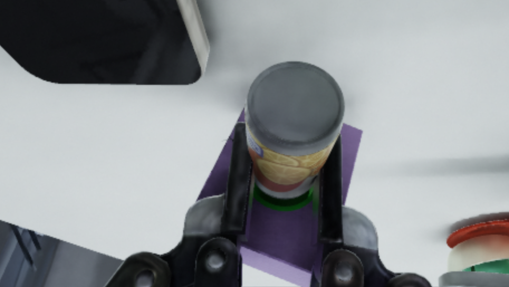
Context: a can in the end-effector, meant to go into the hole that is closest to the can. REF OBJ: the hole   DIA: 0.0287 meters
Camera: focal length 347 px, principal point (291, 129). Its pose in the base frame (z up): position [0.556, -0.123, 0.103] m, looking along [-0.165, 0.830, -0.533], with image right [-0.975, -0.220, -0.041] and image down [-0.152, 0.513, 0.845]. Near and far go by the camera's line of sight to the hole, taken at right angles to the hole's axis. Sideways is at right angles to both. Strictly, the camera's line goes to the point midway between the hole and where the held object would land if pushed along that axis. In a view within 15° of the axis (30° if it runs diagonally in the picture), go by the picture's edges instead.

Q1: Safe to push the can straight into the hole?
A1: No. Tilt the can's tail end 5 deg right and 8 deg away from the camera, pivoting on its leading end. Shift the can 1 mm right. Then slide it straight in.
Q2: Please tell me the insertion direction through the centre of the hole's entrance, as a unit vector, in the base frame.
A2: [0.00, 1.00, 0.00]
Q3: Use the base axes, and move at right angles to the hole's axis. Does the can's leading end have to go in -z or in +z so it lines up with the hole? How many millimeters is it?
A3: 0 mm
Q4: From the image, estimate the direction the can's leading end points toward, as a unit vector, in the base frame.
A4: [-0.13, 0.99, -0.11]
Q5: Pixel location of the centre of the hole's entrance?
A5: (283, 172)
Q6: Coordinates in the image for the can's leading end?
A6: (284, 166)
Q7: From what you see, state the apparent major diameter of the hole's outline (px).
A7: 69 px
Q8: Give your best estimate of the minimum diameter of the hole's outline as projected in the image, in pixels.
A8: 62 px
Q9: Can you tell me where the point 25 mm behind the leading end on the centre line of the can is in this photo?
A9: (289, 140)
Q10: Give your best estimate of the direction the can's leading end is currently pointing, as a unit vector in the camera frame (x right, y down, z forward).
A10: [-0.08, 0.44, 0.90]
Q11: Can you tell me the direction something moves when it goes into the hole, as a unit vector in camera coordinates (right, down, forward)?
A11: [-0.22, 0.51, 0.83]
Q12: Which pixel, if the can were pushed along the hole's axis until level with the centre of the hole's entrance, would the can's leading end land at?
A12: (281, 172)
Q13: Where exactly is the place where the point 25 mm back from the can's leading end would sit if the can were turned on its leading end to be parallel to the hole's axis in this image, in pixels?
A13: (299, 134)
